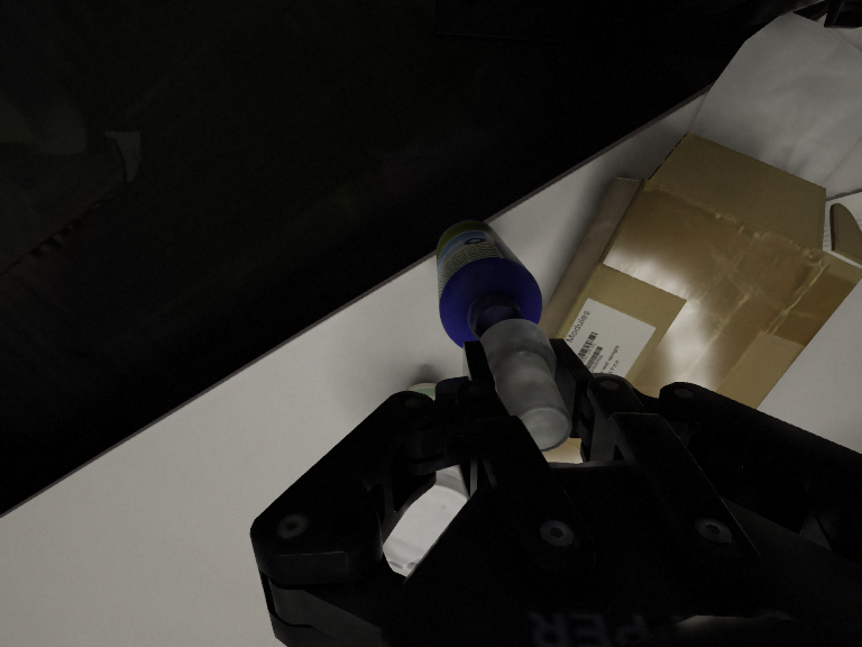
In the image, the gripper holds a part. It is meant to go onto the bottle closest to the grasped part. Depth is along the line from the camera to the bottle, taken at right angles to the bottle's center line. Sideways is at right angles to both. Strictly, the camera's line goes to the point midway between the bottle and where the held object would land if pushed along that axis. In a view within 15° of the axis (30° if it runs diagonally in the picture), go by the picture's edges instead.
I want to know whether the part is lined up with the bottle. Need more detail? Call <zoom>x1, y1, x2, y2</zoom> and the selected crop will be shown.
<zoom>420, 240, 630, 450</zoom>
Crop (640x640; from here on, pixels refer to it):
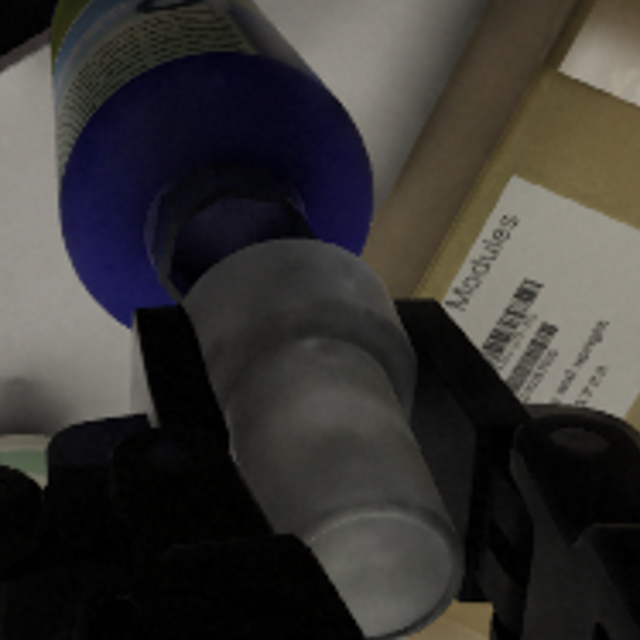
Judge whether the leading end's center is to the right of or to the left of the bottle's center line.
Right
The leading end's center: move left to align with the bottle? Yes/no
Yes
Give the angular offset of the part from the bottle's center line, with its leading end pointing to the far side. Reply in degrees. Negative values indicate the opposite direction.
-6.5
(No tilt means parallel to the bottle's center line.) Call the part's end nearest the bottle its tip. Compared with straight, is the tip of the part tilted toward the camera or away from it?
The tip is tilted 6.5° toward the camera.
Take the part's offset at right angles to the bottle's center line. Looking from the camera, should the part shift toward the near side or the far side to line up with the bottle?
Near side
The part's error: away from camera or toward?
Away from the camera.
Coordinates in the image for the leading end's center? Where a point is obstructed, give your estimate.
[282, 335]
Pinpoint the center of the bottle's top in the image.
[238, 261]
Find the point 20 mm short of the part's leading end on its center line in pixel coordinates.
[315, 426]
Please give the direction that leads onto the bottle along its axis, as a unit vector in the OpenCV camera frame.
[-0.01, -0.37, 0.93]
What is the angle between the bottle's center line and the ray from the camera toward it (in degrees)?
24.0
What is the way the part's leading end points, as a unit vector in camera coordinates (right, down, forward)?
[-0.02, -0.48, 0.88]
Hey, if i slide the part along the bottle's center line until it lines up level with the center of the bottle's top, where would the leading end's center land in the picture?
[255, 272]
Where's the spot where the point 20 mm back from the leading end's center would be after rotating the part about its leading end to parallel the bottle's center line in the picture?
[314, 409]
